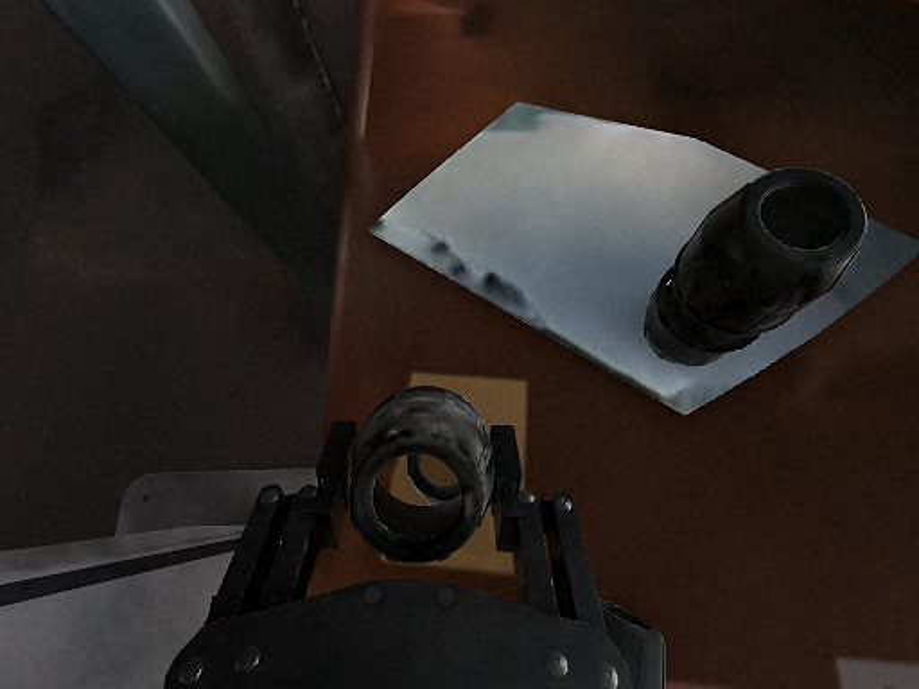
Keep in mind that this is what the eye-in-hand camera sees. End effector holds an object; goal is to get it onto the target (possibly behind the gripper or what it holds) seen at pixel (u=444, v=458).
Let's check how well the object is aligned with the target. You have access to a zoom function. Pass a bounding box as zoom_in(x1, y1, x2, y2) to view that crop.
zoom_in(340, 360, 530, 550)
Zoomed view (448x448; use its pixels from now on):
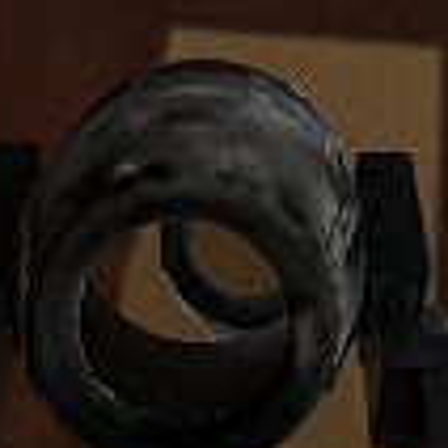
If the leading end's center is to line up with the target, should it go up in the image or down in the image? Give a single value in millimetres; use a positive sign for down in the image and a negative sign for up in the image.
0.8
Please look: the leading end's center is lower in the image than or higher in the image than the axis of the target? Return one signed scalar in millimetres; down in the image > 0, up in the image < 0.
-0.8
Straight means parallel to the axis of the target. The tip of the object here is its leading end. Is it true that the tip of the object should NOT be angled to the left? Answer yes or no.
yes
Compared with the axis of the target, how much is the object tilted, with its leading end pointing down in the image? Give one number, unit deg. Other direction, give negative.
-19
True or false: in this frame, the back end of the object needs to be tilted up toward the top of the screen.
True
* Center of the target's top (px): (248, 231)
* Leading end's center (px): (203, 212)
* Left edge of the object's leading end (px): (48, 219)
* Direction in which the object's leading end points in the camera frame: [-0.02, -0.04, 1.00]
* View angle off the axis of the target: 10°
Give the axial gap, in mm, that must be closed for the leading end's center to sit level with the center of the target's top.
Hard to tell when looking along the axis: roughly 24 to 46 mm. A side view would settle it.
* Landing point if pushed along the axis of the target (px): (248, 227)
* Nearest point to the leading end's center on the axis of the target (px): (203, 217)
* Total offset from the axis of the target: 0.8 mm
